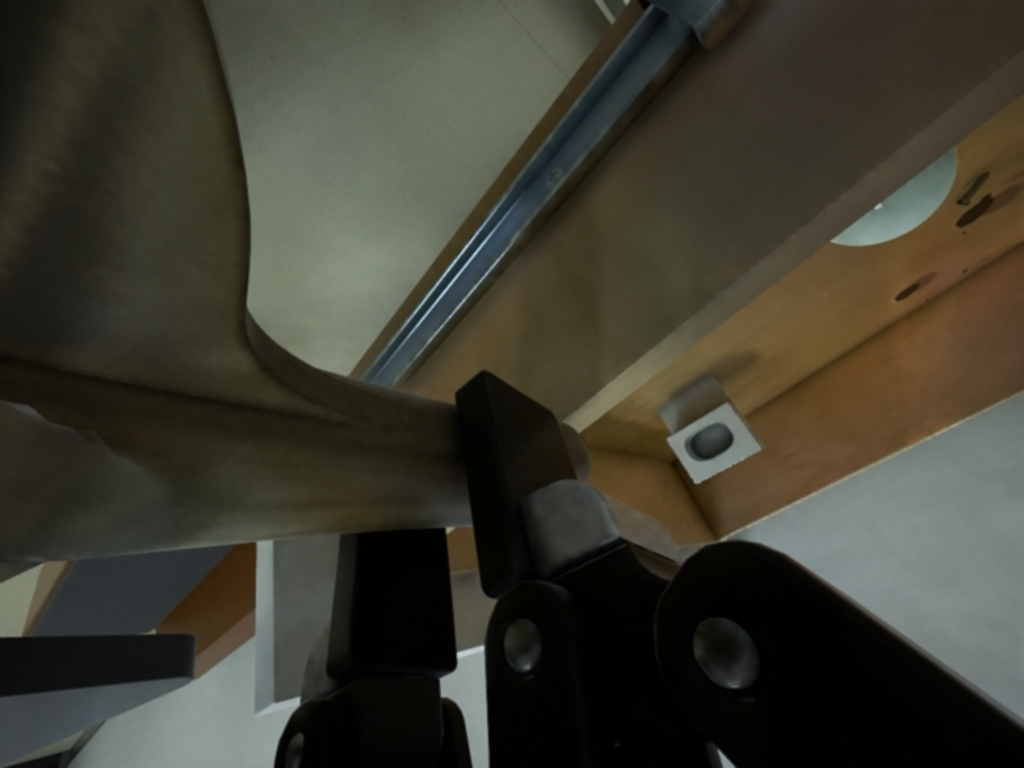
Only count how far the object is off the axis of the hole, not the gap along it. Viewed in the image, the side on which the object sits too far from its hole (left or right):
Left
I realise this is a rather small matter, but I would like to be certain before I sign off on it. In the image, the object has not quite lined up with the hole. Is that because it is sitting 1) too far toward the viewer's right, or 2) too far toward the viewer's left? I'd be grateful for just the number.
2
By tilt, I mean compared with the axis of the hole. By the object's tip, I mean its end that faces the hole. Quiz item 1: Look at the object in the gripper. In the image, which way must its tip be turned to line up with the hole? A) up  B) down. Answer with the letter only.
A
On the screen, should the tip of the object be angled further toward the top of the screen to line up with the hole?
Yes
